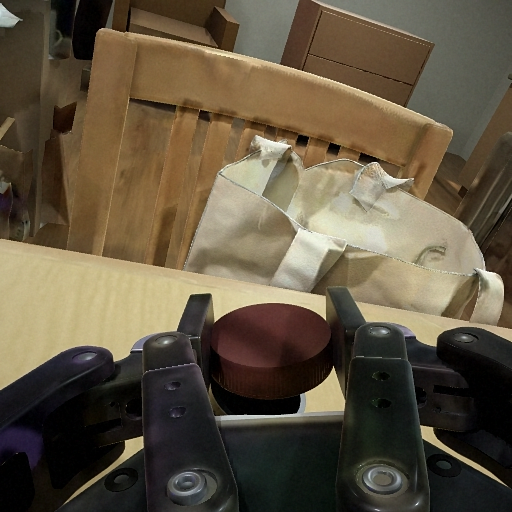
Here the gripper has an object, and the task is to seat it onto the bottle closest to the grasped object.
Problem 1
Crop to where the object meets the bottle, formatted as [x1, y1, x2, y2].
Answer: [170, 280, 350, 460]
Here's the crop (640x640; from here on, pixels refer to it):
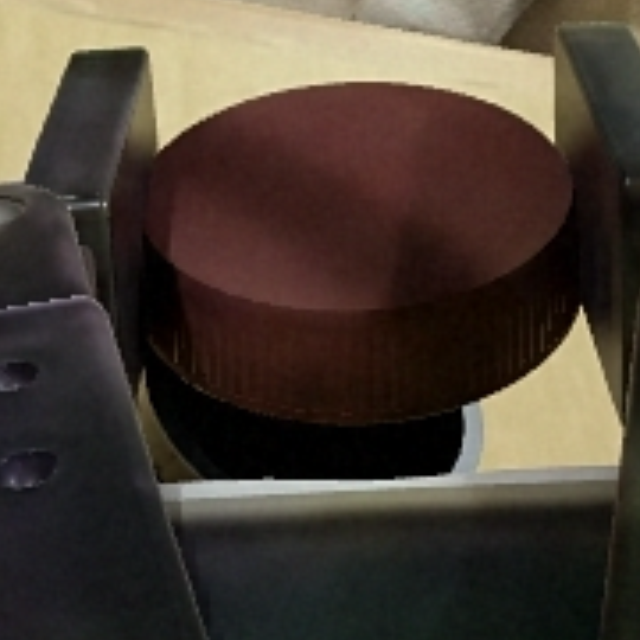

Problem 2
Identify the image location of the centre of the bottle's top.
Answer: (316, 382)

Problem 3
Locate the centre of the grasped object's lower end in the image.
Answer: (358, 280)

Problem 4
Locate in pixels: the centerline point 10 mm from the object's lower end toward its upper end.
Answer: (353, 188)

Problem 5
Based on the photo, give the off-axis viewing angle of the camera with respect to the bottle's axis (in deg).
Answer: 45°

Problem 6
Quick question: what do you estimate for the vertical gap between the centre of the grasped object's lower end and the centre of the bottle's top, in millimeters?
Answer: 14.5 mm

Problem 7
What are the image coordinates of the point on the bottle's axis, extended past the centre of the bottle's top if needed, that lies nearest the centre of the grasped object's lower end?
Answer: (361, 280)

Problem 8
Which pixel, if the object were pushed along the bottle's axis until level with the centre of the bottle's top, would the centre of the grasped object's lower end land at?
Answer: (313, 383)

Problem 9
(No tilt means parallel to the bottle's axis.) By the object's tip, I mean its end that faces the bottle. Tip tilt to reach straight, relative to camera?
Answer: 4° away from the camera.

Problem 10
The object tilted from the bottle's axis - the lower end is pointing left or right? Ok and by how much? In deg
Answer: right, 22°

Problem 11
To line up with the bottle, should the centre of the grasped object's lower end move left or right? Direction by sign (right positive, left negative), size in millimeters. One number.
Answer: +0.3

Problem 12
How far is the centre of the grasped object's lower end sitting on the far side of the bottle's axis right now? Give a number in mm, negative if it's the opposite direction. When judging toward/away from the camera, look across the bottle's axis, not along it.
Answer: -0.2
